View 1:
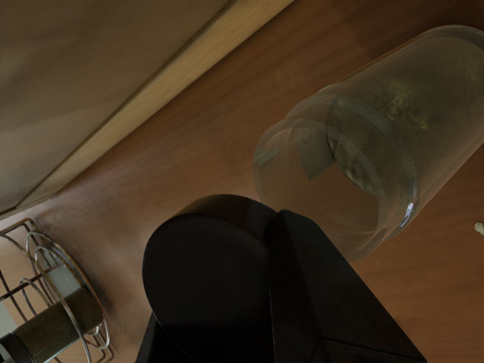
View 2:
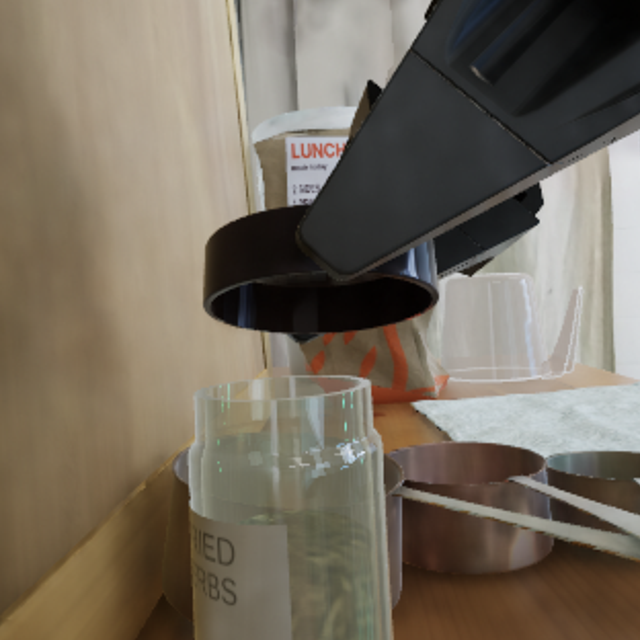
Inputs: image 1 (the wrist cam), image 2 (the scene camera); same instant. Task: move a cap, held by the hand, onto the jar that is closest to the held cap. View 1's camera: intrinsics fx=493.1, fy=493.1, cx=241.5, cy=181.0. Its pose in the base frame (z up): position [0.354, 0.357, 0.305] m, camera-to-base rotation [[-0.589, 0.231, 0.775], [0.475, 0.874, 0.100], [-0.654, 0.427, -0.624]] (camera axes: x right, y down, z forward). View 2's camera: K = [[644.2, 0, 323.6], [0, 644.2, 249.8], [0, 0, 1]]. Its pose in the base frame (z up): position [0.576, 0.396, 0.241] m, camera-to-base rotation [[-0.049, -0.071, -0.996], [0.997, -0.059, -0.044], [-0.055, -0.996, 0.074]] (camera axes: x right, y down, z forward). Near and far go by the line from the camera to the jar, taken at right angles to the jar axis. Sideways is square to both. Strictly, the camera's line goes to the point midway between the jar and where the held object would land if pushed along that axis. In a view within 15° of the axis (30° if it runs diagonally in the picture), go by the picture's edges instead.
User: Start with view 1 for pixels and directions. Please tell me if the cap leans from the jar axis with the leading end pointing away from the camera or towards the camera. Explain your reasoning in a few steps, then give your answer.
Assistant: Leading end at [241, 276]
10 mm back along its center line: [221, 297]
If it were straight, that would be at [213, 299]
The difference has a component of 5.5 px towards the camera
At about 2.08 px/mm, that's 5.5 / 2.08 = 2.6 mm
Its tail end leans asin(2.6 / 10) = 15° that way, so its leading end points away from the camera
=> Away

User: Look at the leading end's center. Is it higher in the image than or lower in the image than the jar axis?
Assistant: Lower

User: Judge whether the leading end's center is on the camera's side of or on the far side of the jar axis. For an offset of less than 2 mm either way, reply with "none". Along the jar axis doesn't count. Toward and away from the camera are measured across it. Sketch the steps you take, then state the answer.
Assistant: View 1: leading end at [241, 276], jar at [313, 193]
View 2: leading end at [321, 307], jar at [283, 386]
Let g be the gap along the axis, d the offset away from view 1's camera, and s the offset downward in view 1
s ≈ 4.4 mm
In view 1 it looks 26.5 mm out along the axis: 0.71 g + 0.7 d - 0.02 s = 26.5
In view 2 it looks 14.0 mm out along the axis: 0.99 g - 0.13 d + 0.02 s = 14.0
Solving: g = 16.8 mm, d = 20.9 mm
=> Far side
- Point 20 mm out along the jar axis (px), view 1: [260, 235]
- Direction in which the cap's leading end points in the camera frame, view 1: [0.46, -0.35, 0.82]
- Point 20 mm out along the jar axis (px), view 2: [278, 294]
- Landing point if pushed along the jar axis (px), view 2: [326, 398]
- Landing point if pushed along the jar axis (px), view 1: [282, 241]

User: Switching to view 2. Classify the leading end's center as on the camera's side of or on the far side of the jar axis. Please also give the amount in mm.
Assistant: Camera's side, 19.6 mm
